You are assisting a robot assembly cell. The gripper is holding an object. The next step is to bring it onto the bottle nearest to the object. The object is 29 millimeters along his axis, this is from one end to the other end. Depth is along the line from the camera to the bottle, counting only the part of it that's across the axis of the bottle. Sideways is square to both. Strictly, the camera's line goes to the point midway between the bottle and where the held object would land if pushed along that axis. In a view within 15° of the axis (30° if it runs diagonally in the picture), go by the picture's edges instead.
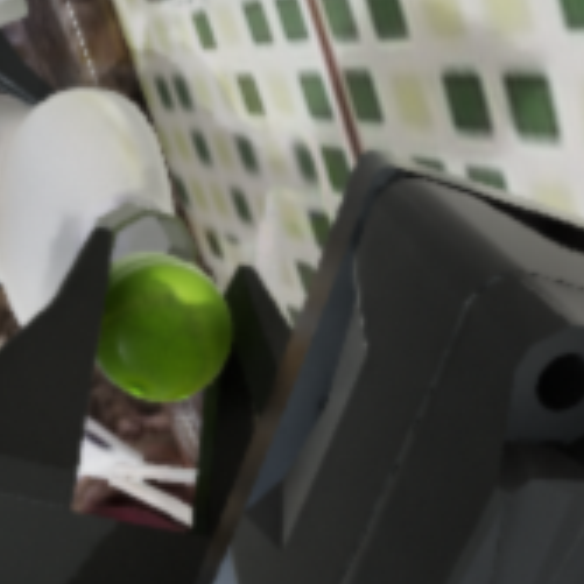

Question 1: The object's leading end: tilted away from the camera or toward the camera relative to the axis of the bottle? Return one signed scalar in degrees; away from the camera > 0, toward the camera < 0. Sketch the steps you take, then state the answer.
If it were straight, the object would be seen about 23° from end-on
It's seen about 10° from end-on
Its rear end leans 23 - 10 = 13° toward the camera, so its leading end points away from the camera
=> 13

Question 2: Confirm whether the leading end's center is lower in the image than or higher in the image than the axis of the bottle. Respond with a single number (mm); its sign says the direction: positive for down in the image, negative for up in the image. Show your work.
Leading end at (148, 316), bottle at (150, 258)
Gap along the axis ≈ 5.3 mm
Pushed straight on, it lands at (139, 310)
Its miss has a component of 50.1 px down in the image
Scale that way ≈ 4.84 px/mm
Offset = 50.1 / 4.84 = 10.4 mm
=> 10.4

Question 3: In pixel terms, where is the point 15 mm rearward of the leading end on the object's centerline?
(157, 327)

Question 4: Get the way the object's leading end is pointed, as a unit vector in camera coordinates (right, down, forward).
[-0.19, -0.07, 0.98]

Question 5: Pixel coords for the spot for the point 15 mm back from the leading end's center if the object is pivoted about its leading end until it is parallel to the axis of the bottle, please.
(173, 334)

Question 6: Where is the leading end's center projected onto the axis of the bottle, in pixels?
(159, 263)
